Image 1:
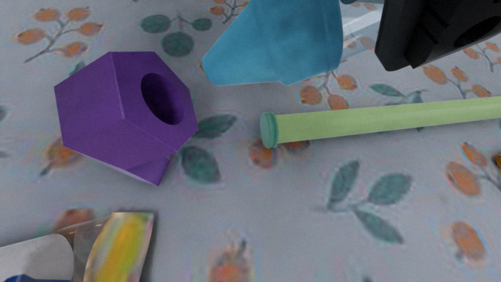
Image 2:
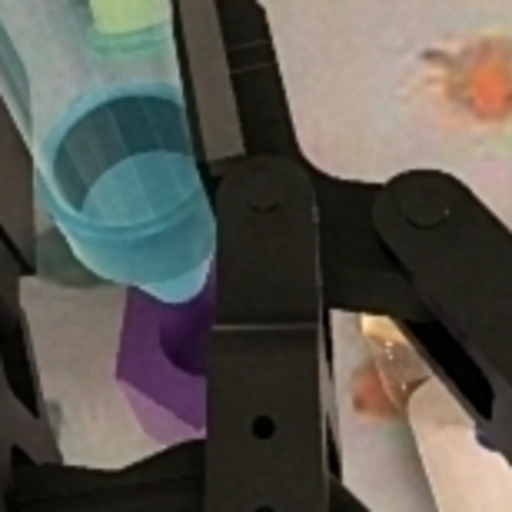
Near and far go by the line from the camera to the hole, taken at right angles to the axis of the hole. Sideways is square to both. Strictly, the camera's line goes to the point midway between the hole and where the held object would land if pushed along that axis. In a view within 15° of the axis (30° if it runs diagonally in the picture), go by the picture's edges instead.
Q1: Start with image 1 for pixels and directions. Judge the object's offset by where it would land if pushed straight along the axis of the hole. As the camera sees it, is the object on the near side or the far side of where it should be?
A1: the far side
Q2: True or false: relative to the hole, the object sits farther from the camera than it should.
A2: True
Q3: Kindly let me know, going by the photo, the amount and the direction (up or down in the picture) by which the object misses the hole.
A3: Up, 2 mm
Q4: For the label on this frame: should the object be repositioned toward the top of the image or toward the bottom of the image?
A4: Bottom
